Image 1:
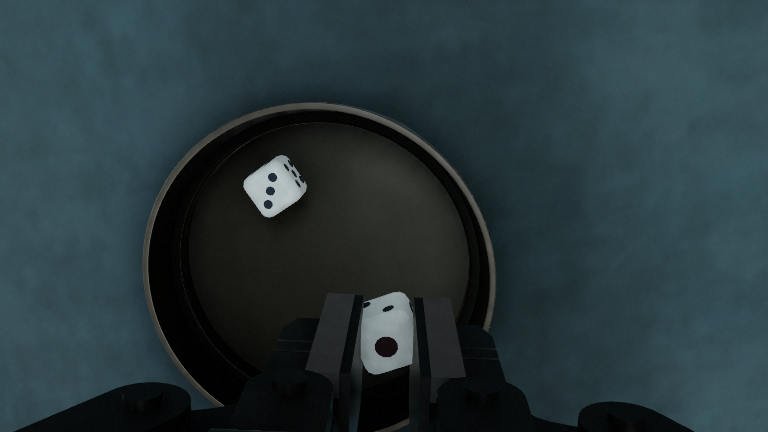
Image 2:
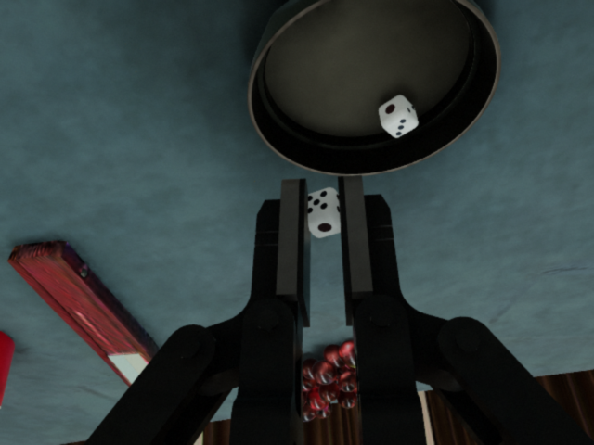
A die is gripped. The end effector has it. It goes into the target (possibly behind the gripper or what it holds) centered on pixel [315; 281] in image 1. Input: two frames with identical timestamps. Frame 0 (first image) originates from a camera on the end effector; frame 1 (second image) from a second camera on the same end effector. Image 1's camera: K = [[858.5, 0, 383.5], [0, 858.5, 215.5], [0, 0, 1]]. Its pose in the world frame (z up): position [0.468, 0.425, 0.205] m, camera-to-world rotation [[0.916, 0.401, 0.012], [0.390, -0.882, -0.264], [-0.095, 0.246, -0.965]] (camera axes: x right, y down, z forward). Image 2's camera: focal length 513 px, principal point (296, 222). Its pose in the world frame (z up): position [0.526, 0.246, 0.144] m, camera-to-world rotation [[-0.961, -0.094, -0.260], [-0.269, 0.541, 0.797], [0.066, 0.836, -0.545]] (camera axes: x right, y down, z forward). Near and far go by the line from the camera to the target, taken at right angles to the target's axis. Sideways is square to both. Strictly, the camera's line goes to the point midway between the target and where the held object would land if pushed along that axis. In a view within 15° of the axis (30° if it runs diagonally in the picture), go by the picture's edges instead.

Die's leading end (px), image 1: (387, 318)
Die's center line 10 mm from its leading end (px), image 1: (386, 344)
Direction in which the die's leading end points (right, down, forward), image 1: [0.02, -0.34, 0.94]
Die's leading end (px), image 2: (324, 198)
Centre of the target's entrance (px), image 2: (372, 99)
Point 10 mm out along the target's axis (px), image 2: (376, 121)
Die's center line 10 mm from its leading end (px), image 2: (324, 224)
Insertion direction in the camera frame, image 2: [-0.07, -0.84, 0.55]
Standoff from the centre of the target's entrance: 34 mm
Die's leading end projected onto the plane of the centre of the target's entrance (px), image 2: (314, 117)
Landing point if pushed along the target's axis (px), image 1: (401, 264)
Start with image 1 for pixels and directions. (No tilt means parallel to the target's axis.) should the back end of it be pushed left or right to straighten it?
left
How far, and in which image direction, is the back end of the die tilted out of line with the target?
6° to the right
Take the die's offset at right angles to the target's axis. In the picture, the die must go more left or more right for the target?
More left
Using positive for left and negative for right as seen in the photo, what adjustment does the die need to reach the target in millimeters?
+17 mm
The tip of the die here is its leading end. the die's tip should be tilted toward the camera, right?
no
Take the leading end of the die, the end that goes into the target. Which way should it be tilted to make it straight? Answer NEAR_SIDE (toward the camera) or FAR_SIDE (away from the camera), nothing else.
FAR_SIDE
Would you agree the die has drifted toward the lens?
Yes
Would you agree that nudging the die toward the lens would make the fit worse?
Yes
